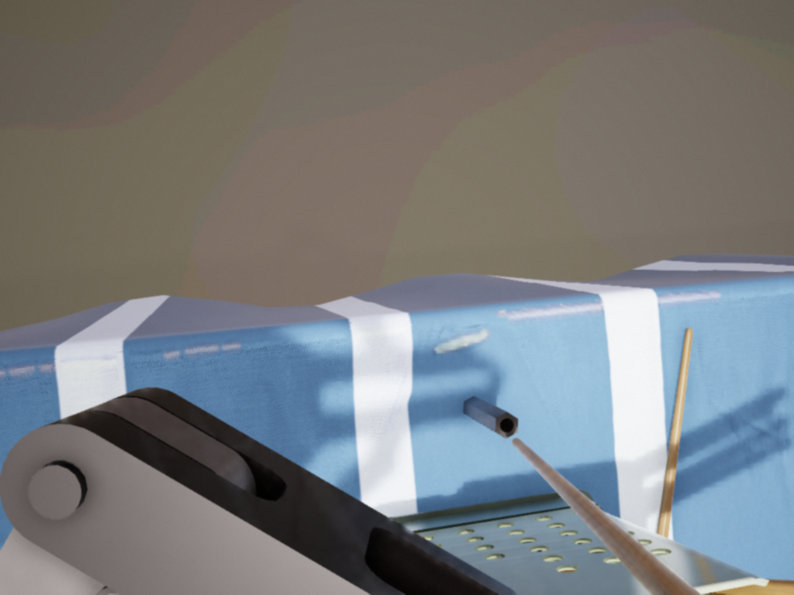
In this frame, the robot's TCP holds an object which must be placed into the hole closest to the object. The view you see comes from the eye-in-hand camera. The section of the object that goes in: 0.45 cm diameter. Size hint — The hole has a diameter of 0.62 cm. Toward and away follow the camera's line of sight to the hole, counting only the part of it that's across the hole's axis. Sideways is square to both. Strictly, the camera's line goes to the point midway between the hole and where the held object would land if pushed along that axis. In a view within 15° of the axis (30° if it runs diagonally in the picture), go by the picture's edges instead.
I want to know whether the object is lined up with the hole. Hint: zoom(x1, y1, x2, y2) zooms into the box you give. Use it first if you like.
zoom(470, 370, 570, 470)
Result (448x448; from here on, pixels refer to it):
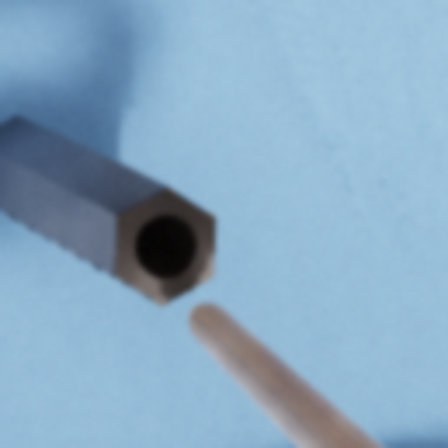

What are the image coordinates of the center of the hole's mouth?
(166, 246)

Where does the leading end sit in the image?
(202, 317)

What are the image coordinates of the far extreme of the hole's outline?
(192, 261)

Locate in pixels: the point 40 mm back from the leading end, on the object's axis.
(305, 416)

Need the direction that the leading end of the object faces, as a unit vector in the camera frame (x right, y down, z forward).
[-0.06, -0.02, 1.00]

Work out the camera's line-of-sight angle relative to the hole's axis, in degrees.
21 degrees

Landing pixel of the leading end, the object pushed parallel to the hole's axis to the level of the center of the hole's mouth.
(159, 292)

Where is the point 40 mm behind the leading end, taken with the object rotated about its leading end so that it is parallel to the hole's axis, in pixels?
(360, 407)

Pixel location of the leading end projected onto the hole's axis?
(209, 270)

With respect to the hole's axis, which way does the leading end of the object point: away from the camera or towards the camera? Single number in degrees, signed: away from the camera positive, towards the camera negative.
5

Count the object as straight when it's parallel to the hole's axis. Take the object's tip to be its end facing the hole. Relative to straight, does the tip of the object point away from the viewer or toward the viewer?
away
